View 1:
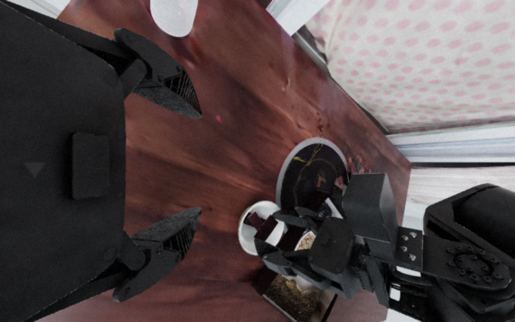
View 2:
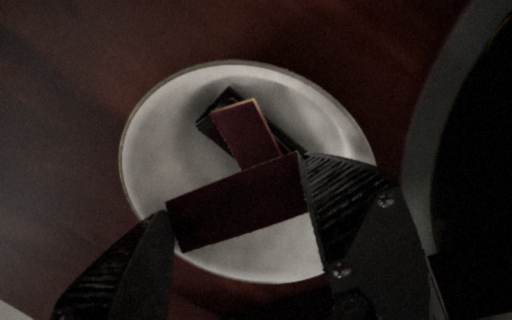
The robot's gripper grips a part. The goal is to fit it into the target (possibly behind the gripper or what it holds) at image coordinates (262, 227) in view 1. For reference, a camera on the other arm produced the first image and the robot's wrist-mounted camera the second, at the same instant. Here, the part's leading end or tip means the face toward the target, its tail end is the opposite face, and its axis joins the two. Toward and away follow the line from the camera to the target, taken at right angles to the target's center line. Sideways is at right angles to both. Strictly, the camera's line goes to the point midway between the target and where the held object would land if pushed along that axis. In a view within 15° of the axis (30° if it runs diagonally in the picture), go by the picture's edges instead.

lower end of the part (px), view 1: [266, 229]
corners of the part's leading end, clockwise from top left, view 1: [270, 214], [278, 222], [261, 246], [252, 237]
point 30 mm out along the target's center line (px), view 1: [271, 233]
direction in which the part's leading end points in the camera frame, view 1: [-0.36, 0.45, 0.82]
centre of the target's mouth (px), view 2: [243, 188]
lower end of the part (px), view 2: [239, 204]
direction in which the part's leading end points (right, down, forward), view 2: [0.19, -0.06, 0.98]
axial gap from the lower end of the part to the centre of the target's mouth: 10.5 mm
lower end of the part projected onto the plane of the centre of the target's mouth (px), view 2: [245, 189]
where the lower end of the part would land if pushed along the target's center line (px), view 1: [263, 227]
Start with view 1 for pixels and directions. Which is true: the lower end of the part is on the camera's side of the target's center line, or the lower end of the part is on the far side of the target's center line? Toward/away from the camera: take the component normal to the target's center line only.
far side
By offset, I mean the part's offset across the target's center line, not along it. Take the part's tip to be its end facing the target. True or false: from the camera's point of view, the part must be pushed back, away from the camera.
False
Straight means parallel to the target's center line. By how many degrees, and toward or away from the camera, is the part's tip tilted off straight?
22 degrees, away from the camera.
